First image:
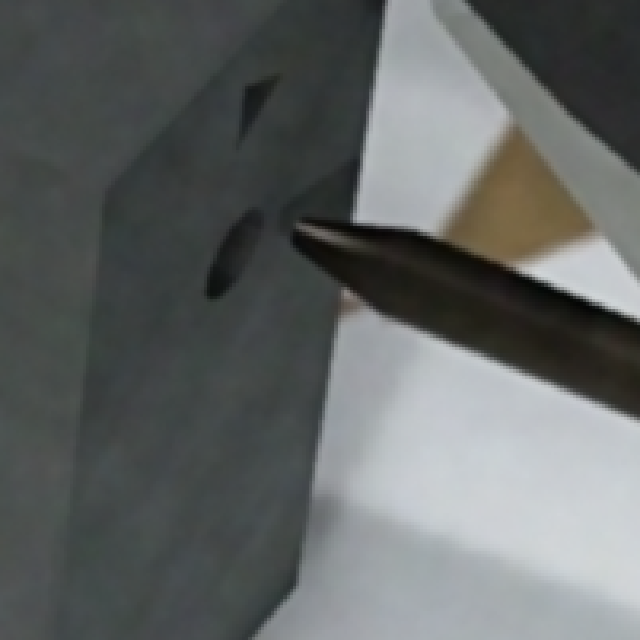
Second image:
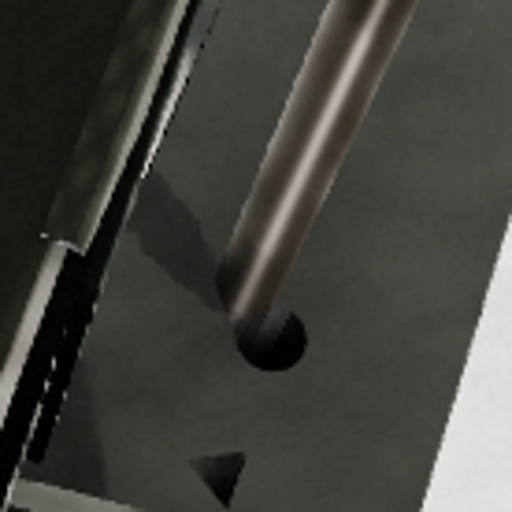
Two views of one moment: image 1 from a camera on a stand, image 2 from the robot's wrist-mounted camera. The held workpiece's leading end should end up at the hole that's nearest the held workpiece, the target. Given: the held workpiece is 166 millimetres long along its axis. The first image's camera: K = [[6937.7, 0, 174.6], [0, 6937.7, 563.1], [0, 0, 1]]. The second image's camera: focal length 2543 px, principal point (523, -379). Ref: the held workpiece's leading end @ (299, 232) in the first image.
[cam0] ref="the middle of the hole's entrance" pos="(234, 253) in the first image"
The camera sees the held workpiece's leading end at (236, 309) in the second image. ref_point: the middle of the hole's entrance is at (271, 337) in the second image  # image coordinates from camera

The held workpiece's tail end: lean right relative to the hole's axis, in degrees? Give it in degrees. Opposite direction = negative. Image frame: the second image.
-1
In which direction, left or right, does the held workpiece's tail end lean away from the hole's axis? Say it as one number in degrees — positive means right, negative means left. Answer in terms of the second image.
-1
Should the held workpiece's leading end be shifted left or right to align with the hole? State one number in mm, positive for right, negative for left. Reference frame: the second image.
3.8
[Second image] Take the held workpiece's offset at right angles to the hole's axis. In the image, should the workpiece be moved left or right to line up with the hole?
Right
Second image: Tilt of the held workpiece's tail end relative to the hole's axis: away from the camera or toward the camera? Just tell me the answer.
Toward
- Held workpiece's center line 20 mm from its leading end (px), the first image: (582, 348)
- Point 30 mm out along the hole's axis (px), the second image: (355, 169)
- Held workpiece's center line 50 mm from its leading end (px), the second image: (340, 72)
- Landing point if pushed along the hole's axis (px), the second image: (230, 321)
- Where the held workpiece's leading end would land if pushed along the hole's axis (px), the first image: (268, 216)
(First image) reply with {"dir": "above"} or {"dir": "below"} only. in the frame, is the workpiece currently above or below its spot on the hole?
{"dir": "above"}
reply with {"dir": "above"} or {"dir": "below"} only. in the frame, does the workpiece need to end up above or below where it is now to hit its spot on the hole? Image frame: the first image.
{"dir": "below"}
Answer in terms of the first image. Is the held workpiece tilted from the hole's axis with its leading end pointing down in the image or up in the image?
Down
